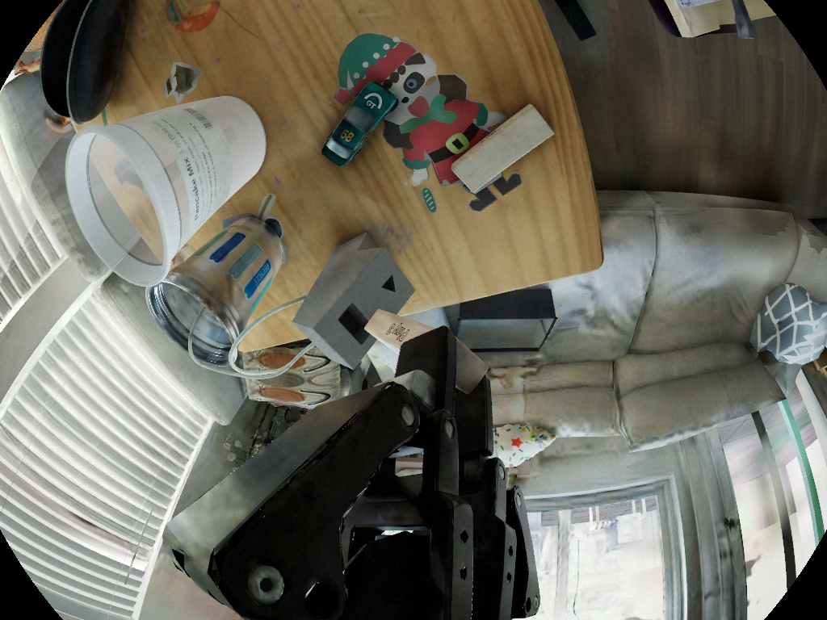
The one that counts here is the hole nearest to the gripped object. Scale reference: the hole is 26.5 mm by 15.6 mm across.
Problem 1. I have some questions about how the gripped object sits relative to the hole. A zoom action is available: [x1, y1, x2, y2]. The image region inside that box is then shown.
[280, 180, 560, 460]
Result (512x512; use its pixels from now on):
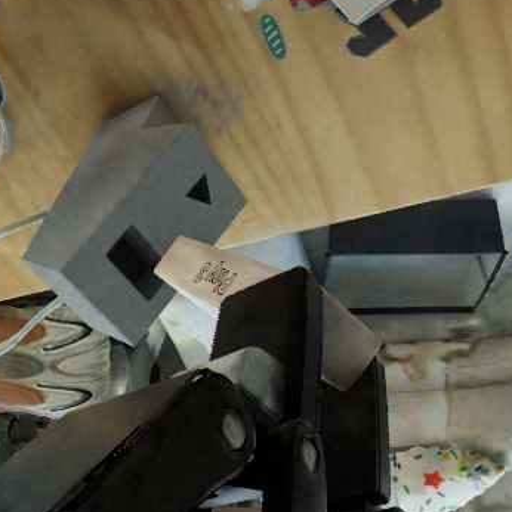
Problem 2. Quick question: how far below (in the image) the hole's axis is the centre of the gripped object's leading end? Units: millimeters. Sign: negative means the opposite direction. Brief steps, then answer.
Leading end at (194, 275), hole at (140, 263)
Gap along the axis ≈ 33.8 mm
Pushed straight in, it lands at (140, 263)
Its miss has a component of 0.1 px down in the image
Scale that way ≈ 2.71 px/mm
Offset = 0.1 / 2.71 = 0.0 mm
Final answer: 0.0
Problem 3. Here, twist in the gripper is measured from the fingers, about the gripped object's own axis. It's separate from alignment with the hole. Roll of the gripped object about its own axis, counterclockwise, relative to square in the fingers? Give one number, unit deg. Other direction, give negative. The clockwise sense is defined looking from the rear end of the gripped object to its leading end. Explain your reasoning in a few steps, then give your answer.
Across its leading end, its midline runs from (181, 293) to (207, 257)
Square in the fingers, that would run from (179, 291) to (209, 258)
So it's rolled about 7° counterclockwise
Final answer: 7
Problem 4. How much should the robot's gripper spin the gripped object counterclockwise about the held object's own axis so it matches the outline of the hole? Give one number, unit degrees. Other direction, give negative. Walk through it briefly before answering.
Across its leading end, its midline runs from (181, 293) to (207, 257)
Matched to the hole, that would run from (179, 291) to (210, 259)
So it's rolled about 8° counterclockwise
Final answer: -8
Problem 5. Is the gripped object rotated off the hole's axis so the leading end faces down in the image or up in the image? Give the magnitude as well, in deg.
up, 6 deg
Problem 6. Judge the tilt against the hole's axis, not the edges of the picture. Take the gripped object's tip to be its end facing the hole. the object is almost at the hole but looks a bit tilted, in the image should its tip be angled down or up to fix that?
its tip should be angled down.
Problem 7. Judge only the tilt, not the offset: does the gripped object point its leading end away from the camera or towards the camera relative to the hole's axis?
away
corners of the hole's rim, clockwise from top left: (131, 223), (173, 271), (149, 302), (104, 255)
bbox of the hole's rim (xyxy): [104, 223, 173, 302]
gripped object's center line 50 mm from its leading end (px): (272, 312)
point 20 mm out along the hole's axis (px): (170, 270)
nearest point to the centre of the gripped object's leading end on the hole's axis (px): (195, 275)
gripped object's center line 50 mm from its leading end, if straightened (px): (309, 299)
